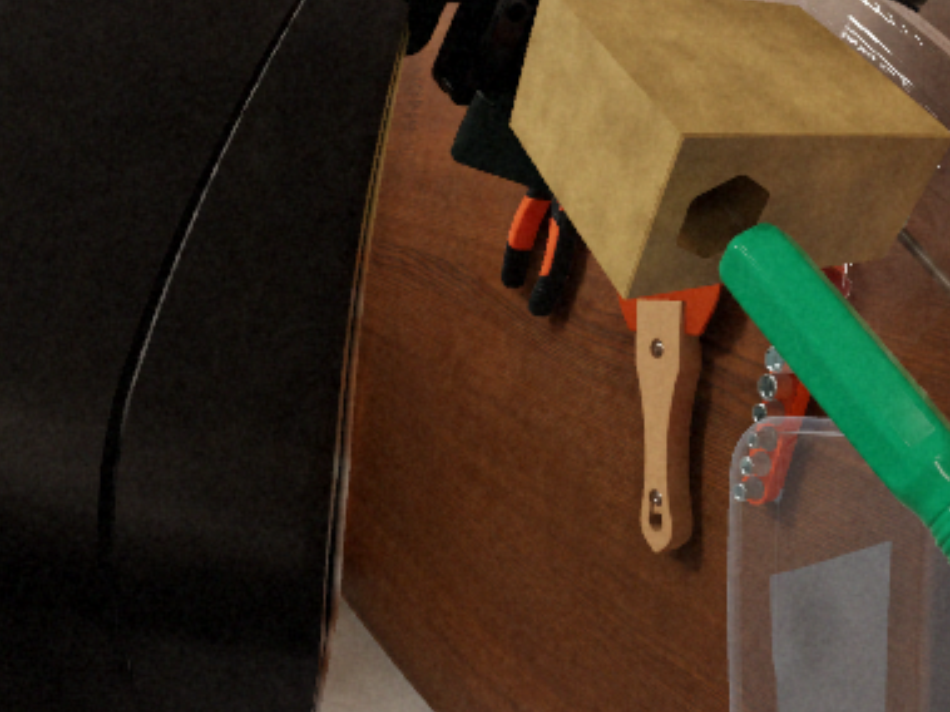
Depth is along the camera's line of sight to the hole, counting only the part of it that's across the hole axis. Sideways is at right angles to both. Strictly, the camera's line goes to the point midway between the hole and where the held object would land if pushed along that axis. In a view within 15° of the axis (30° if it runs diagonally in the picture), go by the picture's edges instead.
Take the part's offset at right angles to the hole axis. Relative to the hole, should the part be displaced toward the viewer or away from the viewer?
Away from the viewer

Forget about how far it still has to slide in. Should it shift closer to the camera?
No

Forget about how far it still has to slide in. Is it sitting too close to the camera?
Yes
